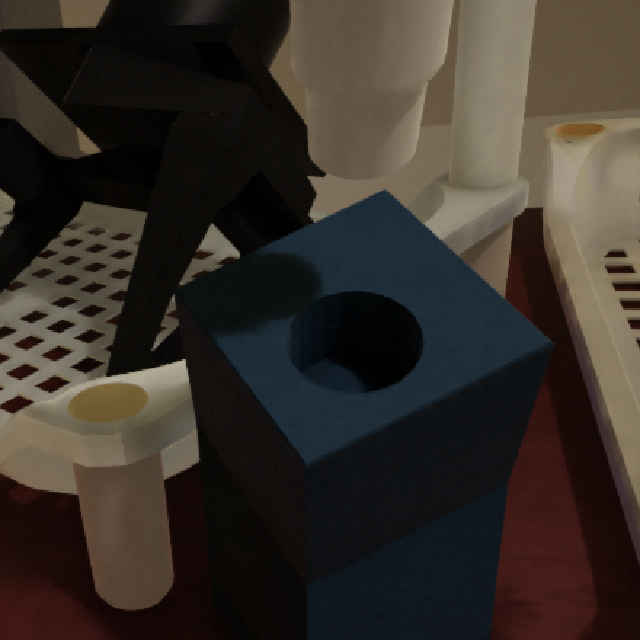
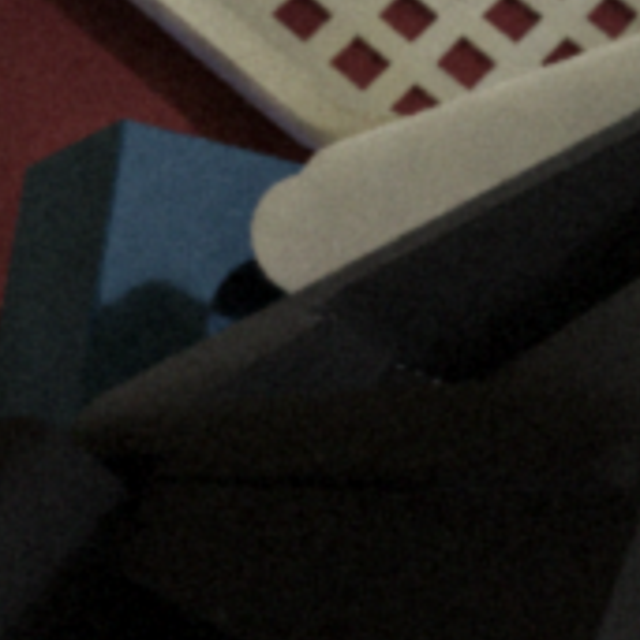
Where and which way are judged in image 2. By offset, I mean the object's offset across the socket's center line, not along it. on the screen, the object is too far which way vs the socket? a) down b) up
b

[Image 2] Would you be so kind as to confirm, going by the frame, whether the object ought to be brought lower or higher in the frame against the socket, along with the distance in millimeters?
Lower, 11.0 mm

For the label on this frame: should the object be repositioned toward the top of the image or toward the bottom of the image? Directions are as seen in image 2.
Bottom

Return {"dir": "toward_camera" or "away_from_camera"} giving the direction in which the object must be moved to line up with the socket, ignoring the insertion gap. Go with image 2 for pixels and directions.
{"dir": "away_from_camera"}

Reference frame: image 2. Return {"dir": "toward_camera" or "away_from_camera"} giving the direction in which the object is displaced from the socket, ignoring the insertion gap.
{"dir": "toward_camera"}
